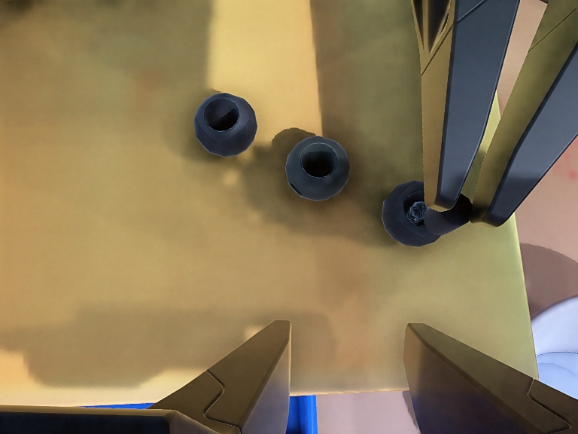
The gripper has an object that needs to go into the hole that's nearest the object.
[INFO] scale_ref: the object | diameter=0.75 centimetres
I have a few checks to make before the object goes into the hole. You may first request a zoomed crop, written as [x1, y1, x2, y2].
[380, 170, 480, 270]
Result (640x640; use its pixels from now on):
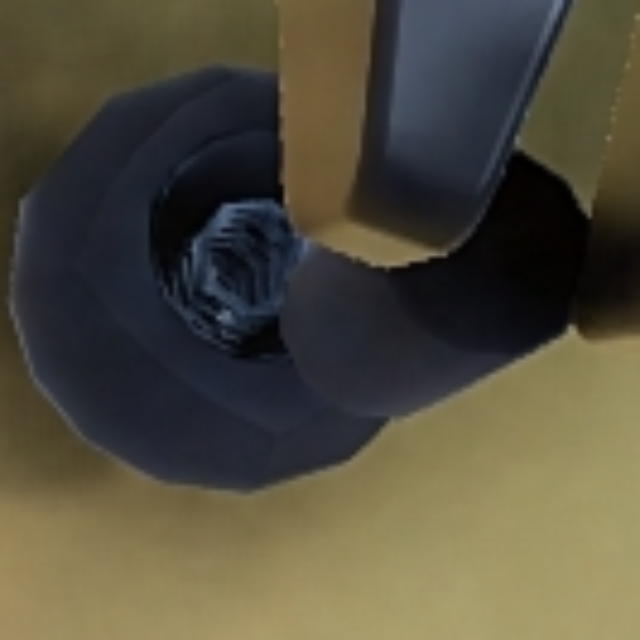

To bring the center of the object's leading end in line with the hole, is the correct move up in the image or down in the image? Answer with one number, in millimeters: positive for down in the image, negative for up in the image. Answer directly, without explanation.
-4

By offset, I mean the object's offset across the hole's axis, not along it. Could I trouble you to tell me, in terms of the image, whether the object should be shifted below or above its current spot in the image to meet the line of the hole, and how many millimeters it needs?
Above, 4 mm

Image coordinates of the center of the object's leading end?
(374, 324)

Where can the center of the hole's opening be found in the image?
(270, 243)

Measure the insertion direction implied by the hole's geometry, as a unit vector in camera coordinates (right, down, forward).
[0.01, 0.19, 0.98]

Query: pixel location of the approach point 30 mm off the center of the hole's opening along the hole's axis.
(548, 34)

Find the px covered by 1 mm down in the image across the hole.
24.6

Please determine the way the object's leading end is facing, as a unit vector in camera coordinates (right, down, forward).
[0.00, 0.22, 0.98]

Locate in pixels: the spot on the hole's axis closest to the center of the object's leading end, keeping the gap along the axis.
(288, 229)

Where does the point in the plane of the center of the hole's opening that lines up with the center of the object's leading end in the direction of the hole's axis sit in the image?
(353, 335)
